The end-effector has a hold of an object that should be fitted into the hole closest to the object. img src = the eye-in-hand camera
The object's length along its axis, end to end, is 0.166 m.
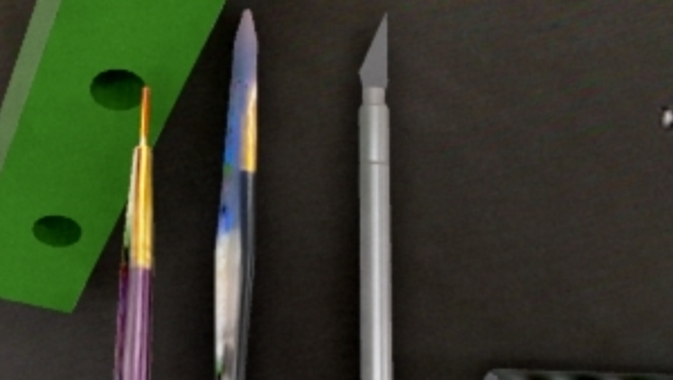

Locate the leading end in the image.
[146, 88]
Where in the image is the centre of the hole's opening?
[118, 90]
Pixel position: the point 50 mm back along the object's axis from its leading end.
[134, 344]
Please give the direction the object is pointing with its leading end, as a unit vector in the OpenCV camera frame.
[0.01, -0.87, 0.49]
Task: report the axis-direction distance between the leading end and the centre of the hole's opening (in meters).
0.0023 m
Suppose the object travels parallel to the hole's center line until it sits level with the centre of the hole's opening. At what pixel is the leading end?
[146, 80]
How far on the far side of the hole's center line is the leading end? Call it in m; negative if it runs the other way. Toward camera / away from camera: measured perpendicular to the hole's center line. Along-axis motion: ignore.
-0.0030
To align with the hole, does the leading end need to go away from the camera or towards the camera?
away
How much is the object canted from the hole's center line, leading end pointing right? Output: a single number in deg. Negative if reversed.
-1
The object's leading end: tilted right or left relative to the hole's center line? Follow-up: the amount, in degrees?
left, 1°
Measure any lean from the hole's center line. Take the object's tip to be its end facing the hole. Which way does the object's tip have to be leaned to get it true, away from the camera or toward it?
Away
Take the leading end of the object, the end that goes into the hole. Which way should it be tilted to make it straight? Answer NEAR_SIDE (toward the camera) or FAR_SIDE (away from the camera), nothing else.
FAR_SIDE
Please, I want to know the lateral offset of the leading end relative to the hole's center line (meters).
0.0060 m
